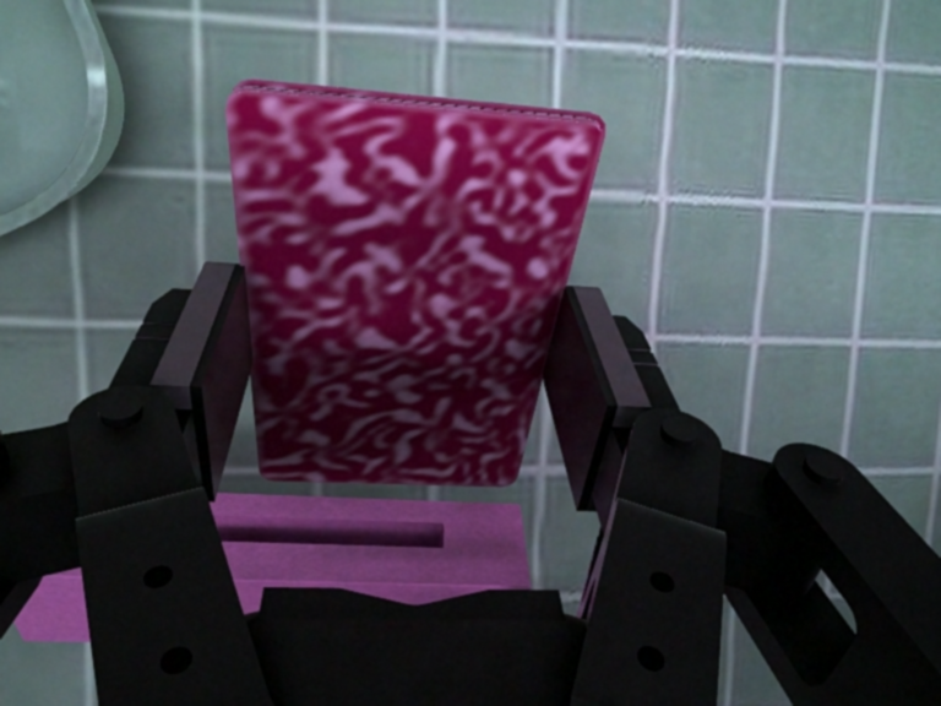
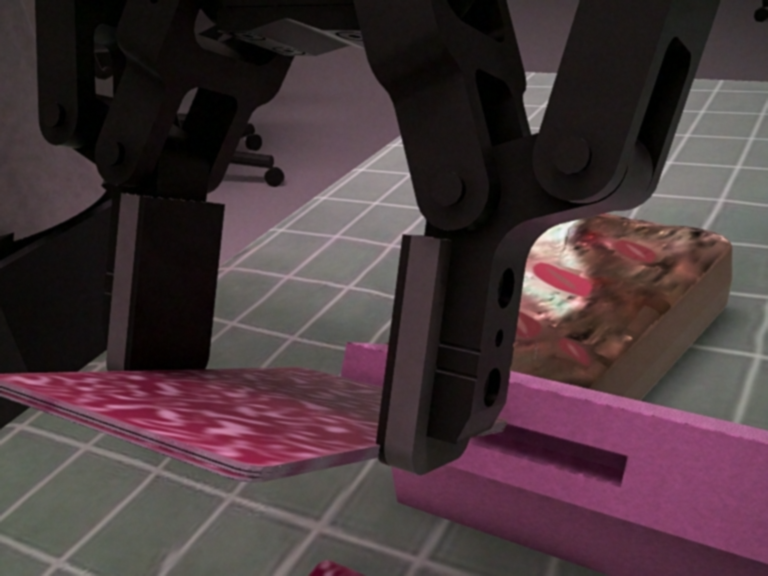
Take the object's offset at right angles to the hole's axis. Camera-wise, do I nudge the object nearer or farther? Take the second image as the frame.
nearer
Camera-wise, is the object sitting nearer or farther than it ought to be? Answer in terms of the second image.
farther
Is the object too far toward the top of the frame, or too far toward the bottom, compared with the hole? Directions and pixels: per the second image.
Too far toward the top
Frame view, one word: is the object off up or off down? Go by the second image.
up
